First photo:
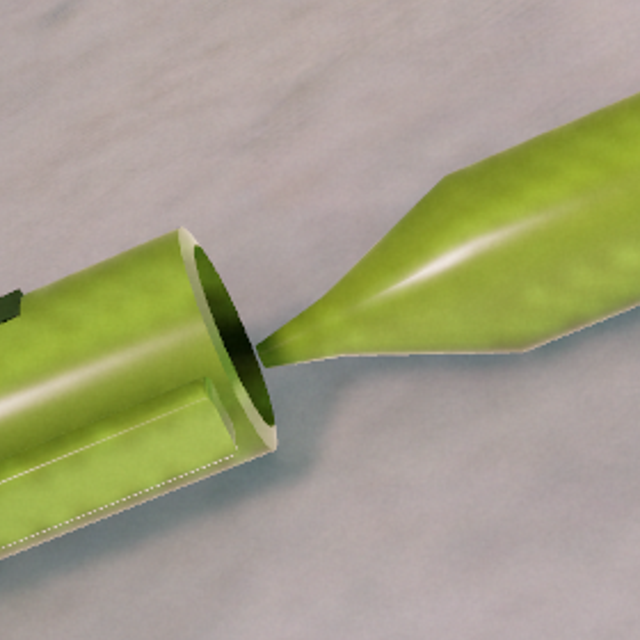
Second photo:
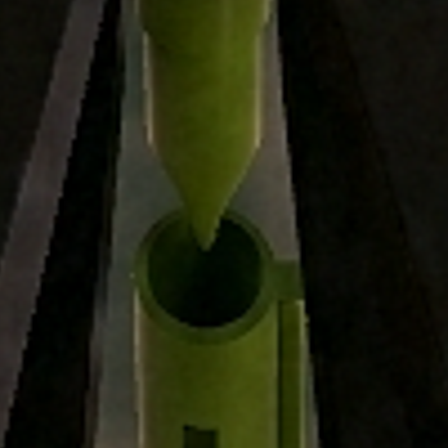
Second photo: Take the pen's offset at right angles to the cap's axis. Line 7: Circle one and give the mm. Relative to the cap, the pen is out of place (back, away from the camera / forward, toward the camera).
Back, away from the camera, 2.1 mm
